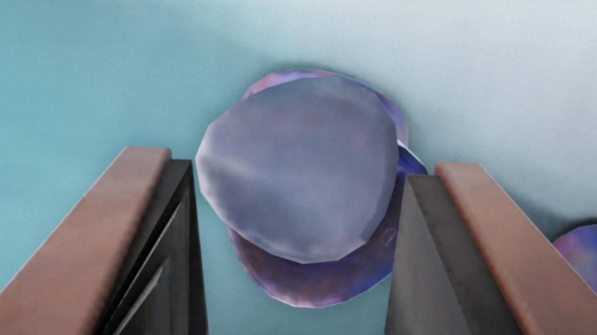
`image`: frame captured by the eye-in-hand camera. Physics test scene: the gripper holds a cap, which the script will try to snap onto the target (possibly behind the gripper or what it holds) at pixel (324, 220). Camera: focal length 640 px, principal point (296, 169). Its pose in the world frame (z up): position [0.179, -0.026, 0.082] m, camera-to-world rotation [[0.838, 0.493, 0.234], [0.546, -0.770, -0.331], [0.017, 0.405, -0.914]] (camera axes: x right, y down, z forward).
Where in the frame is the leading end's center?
(302, 169)
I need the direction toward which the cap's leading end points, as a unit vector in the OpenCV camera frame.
[-0.02, -0.38, 0.93]
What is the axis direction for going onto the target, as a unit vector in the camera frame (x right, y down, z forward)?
[-0.02, -0.41, 0.91]
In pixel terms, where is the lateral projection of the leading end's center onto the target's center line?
(325, 229)
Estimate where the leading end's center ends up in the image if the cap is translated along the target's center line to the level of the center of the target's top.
(301, 162)
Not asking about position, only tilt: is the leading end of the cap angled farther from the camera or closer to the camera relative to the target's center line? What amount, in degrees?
2° farther
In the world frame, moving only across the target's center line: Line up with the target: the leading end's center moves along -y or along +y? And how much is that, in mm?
4 mm -y
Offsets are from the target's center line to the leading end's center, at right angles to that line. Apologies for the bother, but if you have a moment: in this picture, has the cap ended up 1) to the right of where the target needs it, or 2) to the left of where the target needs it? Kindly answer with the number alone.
2
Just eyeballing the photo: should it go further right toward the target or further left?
It should go further right.
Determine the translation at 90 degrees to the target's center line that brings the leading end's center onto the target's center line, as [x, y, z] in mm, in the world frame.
[5.8, -4.4, 0.0]
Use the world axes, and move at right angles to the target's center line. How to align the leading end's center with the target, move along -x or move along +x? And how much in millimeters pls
6 mm +x
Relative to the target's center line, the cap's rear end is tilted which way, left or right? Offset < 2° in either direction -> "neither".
neither
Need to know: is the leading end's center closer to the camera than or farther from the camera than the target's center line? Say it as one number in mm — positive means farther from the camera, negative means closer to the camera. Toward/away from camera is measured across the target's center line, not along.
-7
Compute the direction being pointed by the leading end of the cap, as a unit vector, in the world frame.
[0.01, -0.03, -1.00]
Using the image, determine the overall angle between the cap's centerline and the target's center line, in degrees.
2
